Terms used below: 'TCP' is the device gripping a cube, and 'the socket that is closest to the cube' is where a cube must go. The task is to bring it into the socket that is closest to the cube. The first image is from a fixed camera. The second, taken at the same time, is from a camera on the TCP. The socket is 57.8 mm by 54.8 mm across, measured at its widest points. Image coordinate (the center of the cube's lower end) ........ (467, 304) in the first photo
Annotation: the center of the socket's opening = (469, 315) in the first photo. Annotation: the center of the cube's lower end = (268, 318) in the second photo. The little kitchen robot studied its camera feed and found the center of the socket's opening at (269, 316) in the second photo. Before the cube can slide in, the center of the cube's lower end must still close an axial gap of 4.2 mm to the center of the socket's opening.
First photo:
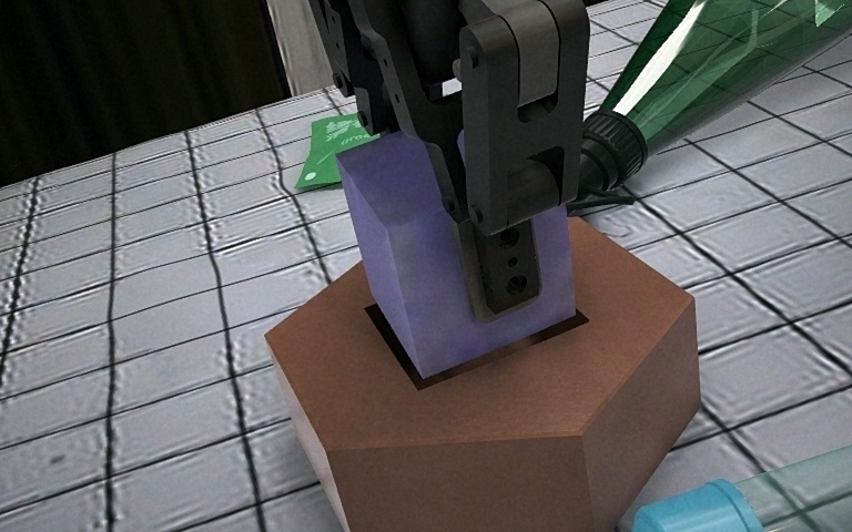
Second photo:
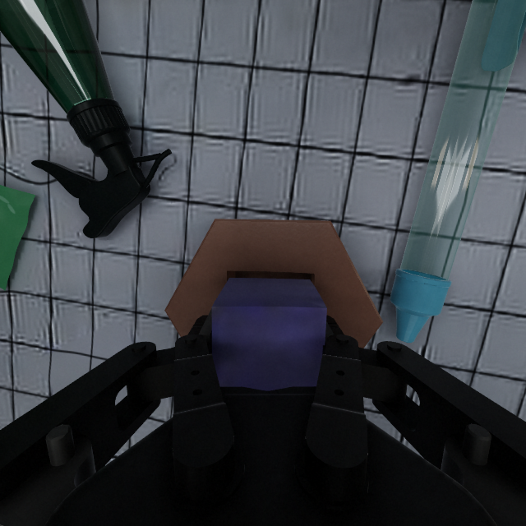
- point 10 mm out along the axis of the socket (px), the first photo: (464, 289)
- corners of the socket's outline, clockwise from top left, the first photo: (358, 309), (510, 252), (592, 321), (419, 392)
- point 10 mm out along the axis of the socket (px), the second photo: (267, 322)
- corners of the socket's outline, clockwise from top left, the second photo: (226, 269), (315, 273), (310, 361), (227, 355)
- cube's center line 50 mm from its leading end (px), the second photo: (271, 362)
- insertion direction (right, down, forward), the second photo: [0.11, -0.16, 0.98]
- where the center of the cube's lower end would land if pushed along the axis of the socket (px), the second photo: (269, 316)
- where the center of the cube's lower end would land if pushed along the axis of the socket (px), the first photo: (469, 315)

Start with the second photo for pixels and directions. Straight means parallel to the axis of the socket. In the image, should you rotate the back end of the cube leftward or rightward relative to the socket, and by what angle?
Leftward, 7°

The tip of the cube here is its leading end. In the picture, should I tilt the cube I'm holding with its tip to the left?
No

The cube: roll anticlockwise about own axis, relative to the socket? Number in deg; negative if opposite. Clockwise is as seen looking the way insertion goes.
0

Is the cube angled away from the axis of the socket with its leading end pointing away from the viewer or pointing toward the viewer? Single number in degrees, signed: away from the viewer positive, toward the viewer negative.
0
